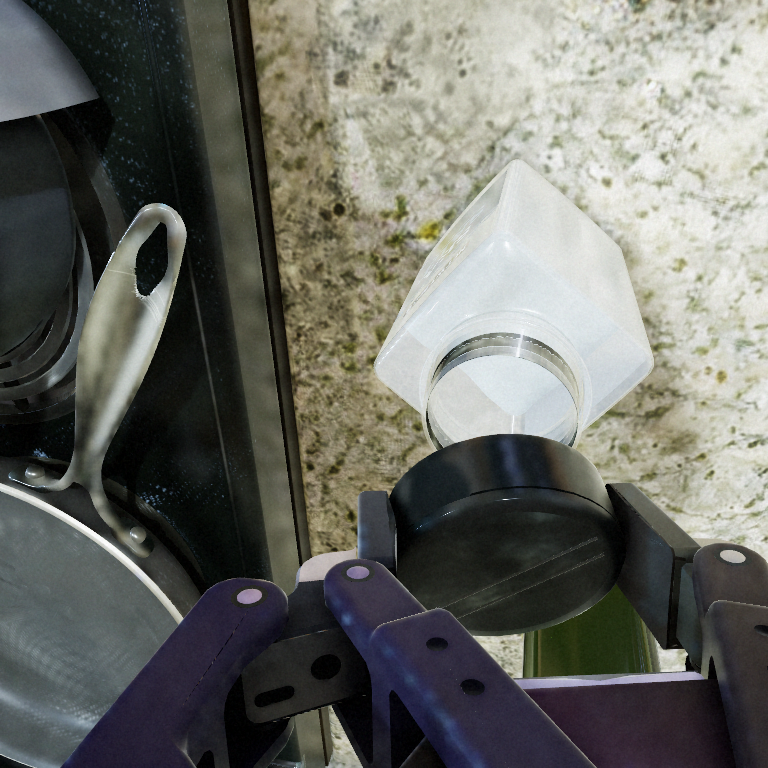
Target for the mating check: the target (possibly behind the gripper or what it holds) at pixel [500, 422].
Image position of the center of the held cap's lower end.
[493, 510]
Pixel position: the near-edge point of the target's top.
[508, 350]
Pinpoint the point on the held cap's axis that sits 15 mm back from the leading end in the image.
[504, 560]
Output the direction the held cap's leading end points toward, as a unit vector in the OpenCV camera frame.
[-0.04, -0.64, 0.76]
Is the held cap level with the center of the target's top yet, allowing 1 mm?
No
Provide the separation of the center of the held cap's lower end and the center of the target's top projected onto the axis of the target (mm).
42 mm
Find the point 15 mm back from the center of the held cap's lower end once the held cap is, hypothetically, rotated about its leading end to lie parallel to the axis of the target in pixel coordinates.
[489, 551]
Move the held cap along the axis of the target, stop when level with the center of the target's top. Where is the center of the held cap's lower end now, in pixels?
[503, 421]
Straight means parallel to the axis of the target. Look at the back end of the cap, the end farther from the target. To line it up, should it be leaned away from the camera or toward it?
Toward it
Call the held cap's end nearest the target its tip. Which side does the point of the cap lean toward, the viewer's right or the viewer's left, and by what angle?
The viewer's left, 14°
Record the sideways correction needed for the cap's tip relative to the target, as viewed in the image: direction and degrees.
Right, 14°
